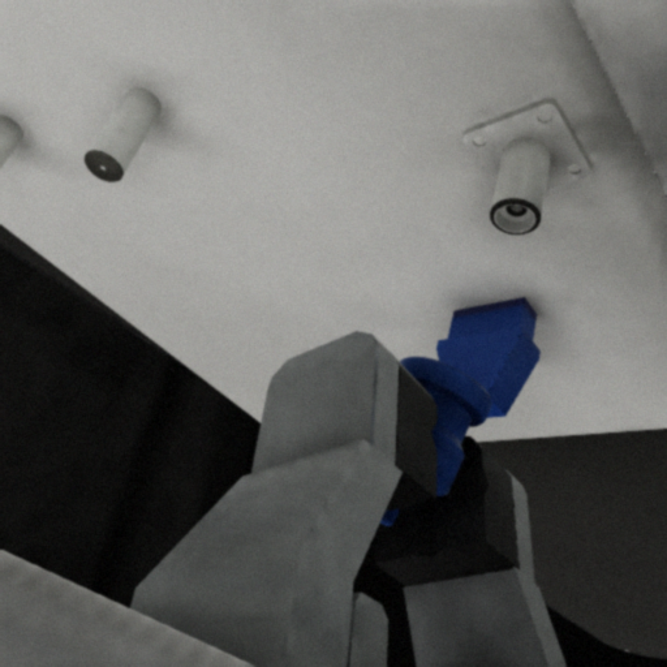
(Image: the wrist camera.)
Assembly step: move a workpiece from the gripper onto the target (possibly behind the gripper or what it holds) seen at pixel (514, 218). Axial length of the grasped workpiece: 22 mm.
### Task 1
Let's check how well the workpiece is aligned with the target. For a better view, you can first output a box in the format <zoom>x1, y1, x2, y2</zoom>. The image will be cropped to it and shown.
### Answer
<zoom>327, 90, 667, 430</zoom>
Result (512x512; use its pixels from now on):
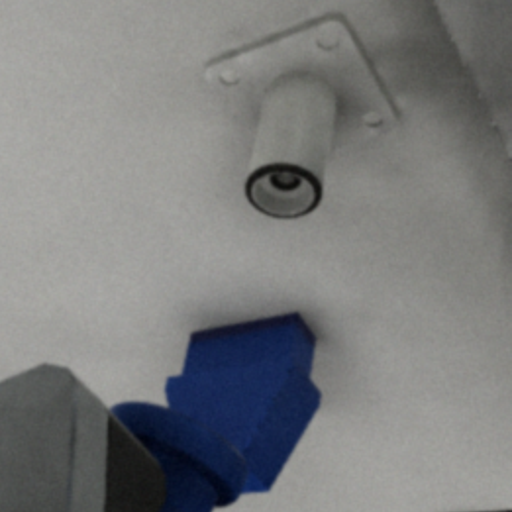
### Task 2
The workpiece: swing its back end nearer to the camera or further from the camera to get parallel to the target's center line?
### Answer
Nearer
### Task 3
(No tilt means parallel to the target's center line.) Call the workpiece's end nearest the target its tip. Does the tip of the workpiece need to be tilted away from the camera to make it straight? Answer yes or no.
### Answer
yes
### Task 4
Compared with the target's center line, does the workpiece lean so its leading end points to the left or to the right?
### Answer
Right
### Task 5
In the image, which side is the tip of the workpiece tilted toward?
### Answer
Right
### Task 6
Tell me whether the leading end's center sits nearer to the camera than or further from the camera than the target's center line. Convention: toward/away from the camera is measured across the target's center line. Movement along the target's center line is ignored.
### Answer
Further
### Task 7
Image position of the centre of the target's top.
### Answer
(282, 194)
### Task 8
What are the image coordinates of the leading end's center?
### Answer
(178, 440)
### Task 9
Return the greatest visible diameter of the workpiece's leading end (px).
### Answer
154 px
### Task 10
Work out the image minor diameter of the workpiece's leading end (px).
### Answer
53 px
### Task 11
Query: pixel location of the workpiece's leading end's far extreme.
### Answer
(177, 467)
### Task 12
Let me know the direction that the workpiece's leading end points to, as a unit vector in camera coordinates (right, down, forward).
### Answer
[0.45, -0.83, 0.34]
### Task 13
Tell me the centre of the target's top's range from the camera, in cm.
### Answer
12.6 cm
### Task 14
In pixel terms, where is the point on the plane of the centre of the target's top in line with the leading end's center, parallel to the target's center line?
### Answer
(232, 197)
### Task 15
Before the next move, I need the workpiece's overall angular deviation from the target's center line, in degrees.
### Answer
15°
